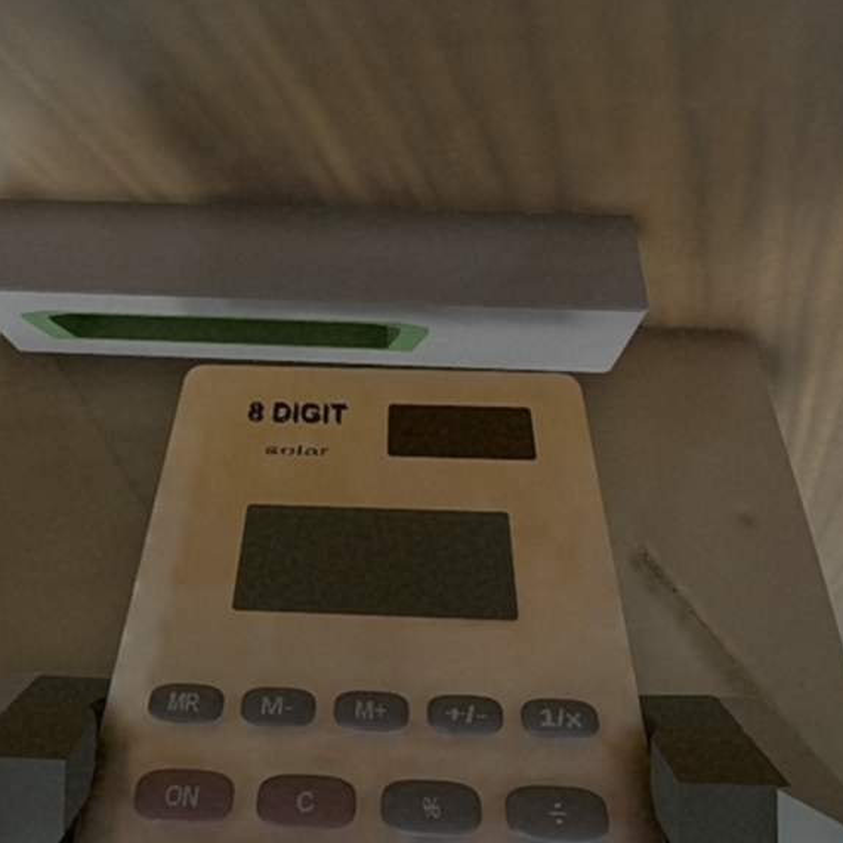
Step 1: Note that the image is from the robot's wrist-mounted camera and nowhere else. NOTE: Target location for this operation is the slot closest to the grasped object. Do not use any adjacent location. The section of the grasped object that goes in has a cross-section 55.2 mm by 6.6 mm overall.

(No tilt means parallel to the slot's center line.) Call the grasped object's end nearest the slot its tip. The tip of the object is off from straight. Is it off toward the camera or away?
away
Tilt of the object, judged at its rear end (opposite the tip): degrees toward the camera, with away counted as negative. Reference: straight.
8°
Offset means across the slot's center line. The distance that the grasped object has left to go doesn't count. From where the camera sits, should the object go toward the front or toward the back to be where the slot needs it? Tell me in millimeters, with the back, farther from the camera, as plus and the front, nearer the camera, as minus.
+13.2 mm
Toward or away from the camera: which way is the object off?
Toward the camera
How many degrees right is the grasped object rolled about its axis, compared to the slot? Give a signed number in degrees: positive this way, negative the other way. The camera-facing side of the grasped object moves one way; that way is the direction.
0
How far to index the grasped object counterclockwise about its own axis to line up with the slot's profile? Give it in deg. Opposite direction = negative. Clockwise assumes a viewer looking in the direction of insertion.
0
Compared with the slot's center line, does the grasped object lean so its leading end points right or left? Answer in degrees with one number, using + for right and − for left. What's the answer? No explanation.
0
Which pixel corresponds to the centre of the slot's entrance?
[225, 331]
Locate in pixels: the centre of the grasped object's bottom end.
[381, 375]
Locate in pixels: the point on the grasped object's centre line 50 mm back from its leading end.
[369, 813]
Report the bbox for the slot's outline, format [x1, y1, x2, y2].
[54, 313, 400, 347]
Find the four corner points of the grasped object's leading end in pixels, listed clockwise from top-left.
[193, 362], [576, 370], [570, 388], [200, 379]
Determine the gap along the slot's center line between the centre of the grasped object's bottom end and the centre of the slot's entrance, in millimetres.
11.0 mm
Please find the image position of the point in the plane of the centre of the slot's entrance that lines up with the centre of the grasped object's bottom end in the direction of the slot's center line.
[384, 308]
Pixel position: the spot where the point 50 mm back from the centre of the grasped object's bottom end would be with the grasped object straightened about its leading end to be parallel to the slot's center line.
[361, 812]
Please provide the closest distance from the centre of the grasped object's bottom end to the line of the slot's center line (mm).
27.7 mm
